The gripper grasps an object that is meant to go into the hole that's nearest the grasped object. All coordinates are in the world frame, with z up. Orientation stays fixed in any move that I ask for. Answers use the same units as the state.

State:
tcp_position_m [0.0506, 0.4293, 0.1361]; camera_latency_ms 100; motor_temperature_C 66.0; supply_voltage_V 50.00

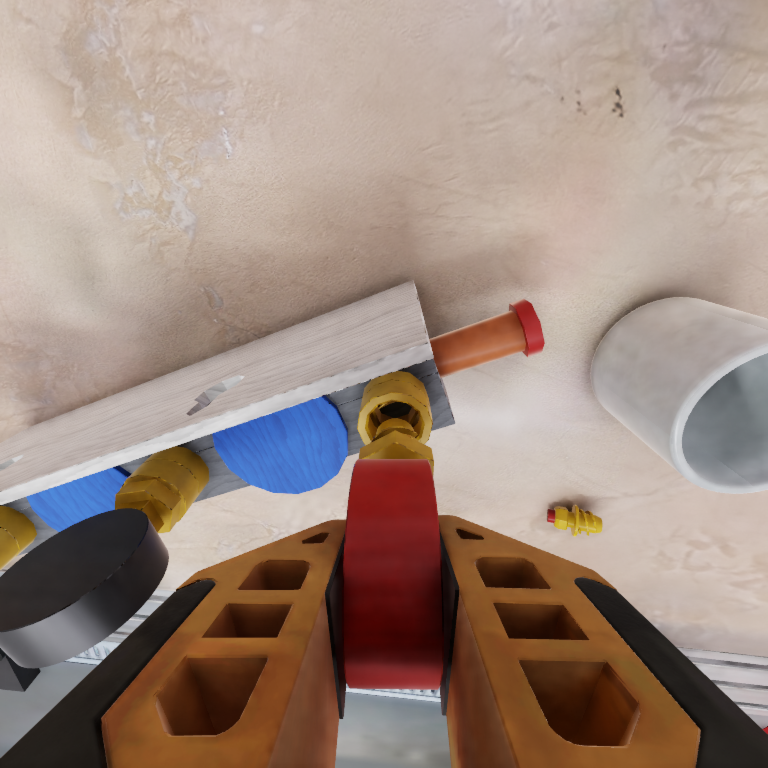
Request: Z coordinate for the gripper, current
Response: 0.1361 m
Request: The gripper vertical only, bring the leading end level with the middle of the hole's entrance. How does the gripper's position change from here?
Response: [0.0000, 0.0000, -0.0002]
